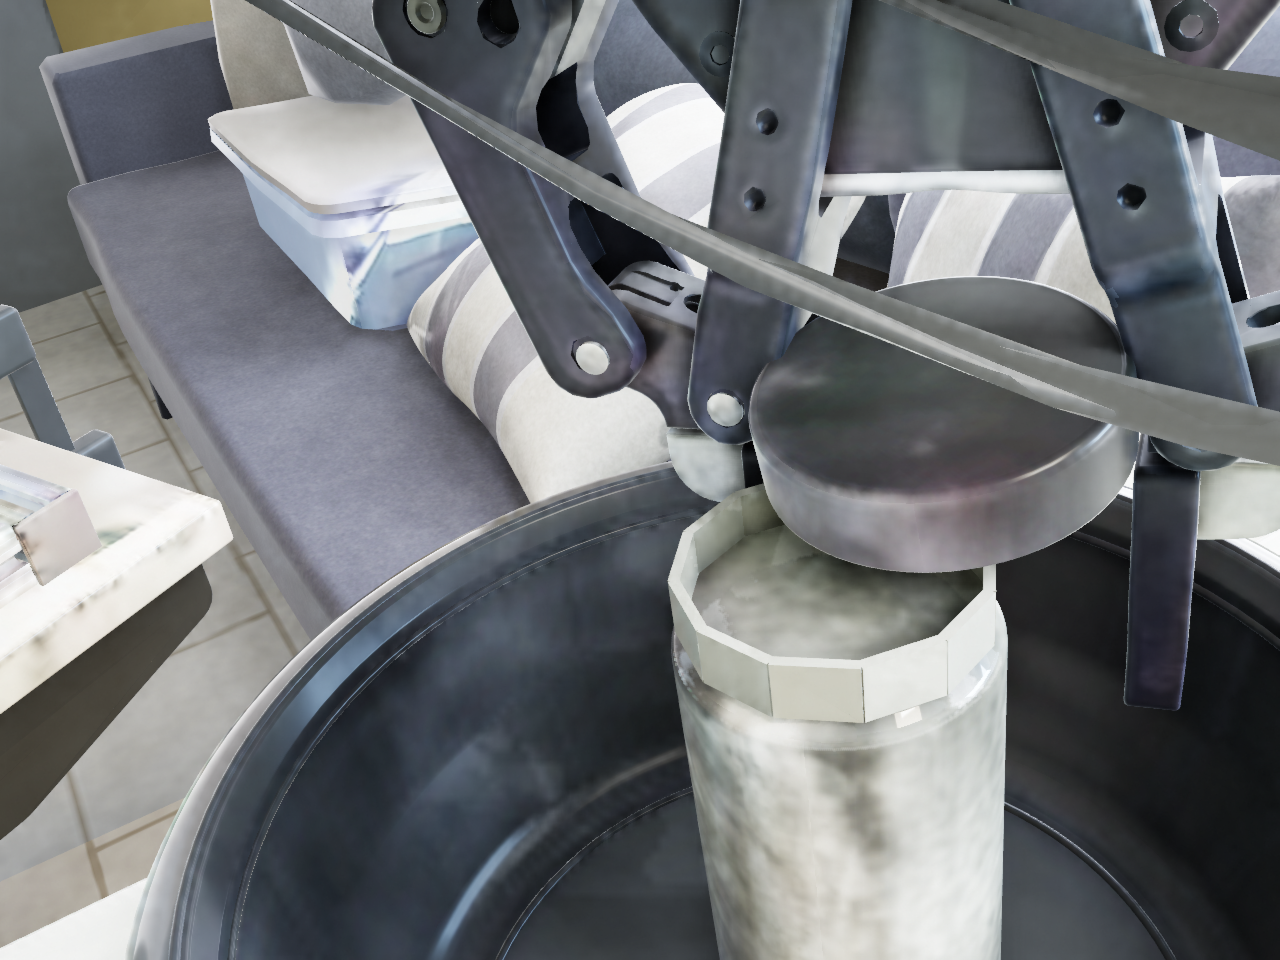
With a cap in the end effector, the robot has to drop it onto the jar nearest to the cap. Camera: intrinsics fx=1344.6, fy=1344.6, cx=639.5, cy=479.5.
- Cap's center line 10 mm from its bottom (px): (934, 381)
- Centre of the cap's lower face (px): (944, 447)
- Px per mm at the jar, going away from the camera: 5.1
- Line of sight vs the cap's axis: 52°
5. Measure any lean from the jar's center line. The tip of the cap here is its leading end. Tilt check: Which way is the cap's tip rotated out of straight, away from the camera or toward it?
The tip is rotated 6° away from the camera.
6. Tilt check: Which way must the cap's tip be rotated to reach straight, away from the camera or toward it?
The tip must be rotated 6° toward the camera.
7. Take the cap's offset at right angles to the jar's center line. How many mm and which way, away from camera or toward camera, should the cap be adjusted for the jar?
13.8 mm toward the camera.
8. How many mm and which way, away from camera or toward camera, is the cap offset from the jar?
13.8 mm away from the camera.
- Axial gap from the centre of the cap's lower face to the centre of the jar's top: 6.3 mm
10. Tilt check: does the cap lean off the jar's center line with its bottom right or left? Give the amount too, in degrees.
Right, 7°
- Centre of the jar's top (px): (831, 559)
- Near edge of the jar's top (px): (828, 670)
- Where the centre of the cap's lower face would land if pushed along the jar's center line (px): (944, 490)
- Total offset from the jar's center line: 19.5 mm
